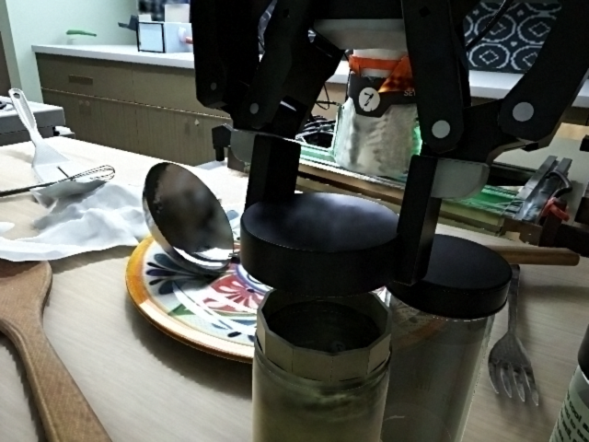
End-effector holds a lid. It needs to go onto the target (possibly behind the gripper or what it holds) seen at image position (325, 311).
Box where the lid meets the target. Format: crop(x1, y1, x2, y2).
crop(140, 130, 400, 390)
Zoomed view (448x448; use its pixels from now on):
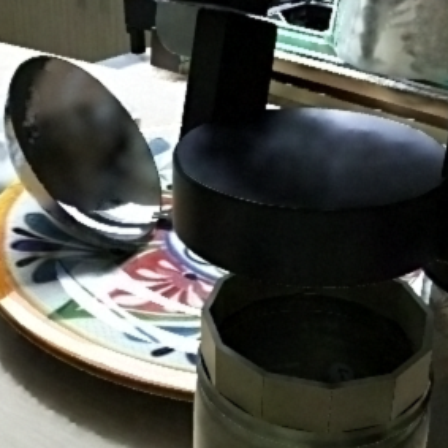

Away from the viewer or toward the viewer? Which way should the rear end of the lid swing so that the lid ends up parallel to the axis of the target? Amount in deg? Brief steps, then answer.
Lower end at (310, 216)
10 mm back along its center line: (312, 166)
If it were straight, that would be at (313, 167)
The difference has a component of 0.4 px away from the viewer
At about 2.2 px/mm, that's 0.4 / 2.2 = 0.2 mm
Its rear end leans asin(0.2 / 10) = 1° that way, so its lower end points toward the viewer
Answer: Toward, 1°

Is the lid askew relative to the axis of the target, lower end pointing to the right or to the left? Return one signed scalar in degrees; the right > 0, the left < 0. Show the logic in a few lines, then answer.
Lower end at (310, 216)
10 mm back along its center line: (312, 166)
If it were straight, that would be at (313, 167)
The difference has a component of 1.3 px to the left
At about 5.54 px/mm, that's 1.3 / 5.54 = 0.2 mm
Its rear end leans asin(0.2 / 10) = 1° that way, so its lower end points to the right
Answer: 1

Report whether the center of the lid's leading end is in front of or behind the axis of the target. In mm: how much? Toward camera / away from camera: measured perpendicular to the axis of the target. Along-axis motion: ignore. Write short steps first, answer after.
Lower end at (310, 216), target at (318, 311)
Gap along the axis ≈ 19.3 mm
Pushed straight on, it lands at (303, 304)
Its miss has a component of 5.5 px away from the viewer
Scale that way ≈ 2.91 px/mm
Offset = 5.5 / 2.91 = 1.9 mm
Answer: Behind, 1.9 mm
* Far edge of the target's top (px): (322, 253)
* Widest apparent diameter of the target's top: 233 px
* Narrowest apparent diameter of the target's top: 132 px
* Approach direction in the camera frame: [-0.04, 0.92, 0.39]
